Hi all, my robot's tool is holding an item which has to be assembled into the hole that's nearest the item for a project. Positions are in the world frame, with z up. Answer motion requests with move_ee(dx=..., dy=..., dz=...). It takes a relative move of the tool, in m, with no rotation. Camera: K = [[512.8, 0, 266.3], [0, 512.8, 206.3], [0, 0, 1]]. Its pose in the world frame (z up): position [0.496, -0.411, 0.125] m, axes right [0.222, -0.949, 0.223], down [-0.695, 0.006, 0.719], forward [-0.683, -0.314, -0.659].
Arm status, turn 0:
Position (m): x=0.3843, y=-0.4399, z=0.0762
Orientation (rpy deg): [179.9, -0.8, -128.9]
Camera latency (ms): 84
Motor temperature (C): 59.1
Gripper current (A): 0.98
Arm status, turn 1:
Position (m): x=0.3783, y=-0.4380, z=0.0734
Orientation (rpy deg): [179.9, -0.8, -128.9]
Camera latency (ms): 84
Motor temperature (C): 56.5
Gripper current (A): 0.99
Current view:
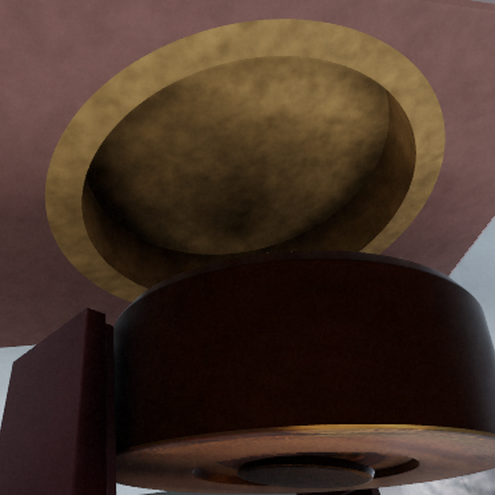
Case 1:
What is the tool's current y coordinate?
-0.4380
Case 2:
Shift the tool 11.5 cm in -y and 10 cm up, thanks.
move_ee(dx=0.0000, dy=-0.1150, dz=0.1000)
